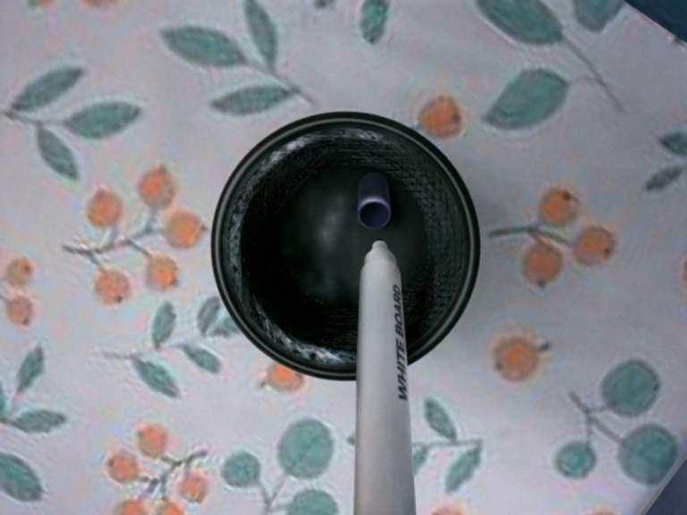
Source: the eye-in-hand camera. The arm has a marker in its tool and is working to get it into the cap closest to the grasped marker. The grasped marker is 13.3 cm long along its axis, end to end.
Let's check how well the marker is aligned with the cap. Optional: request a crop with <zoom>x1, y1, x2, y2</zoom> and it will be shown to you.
<zoom>310, 160, 450, 300</zoom>
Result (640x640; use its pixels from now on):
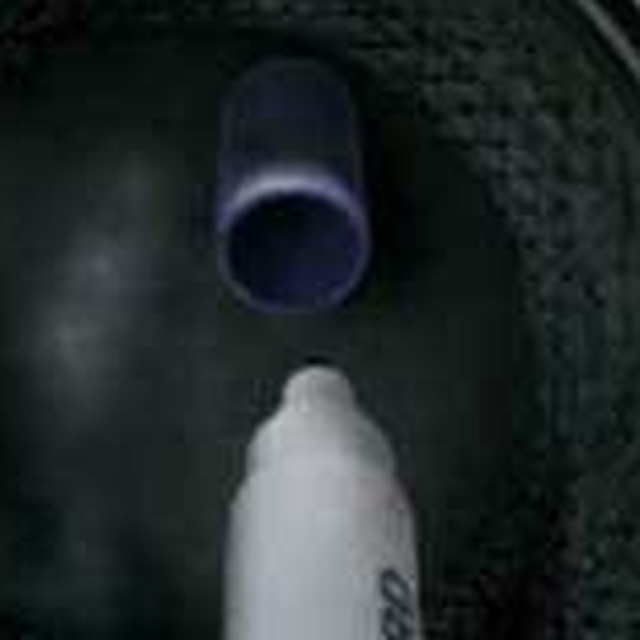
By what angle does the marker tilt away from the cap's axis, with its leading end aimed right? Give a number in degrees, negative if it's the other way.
0.8
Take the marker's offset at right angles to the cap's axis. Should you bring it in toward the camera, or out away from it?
Out away from it
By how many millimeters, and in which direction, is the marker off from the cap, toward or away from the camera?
1.8 mm toward the camera
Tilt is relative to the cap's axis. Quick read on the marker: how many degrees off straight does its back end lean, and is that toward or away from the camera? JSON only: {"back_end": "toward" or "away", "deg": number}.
{"back_end": "toward", "deg": 2.7}
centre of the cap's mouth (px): (292, 251)
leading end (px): (317, 361)
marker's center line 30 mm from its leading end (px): (320, 553)
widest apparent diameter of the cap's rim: 131 px
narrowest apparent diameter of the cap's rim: 110 px
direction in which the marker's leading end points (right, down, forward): [0.05, -0.56, 0.82]
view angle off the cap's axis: 31.7°
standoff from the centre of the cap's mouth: 23.0 mm
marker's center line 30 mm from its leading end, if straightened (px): (326, 566)
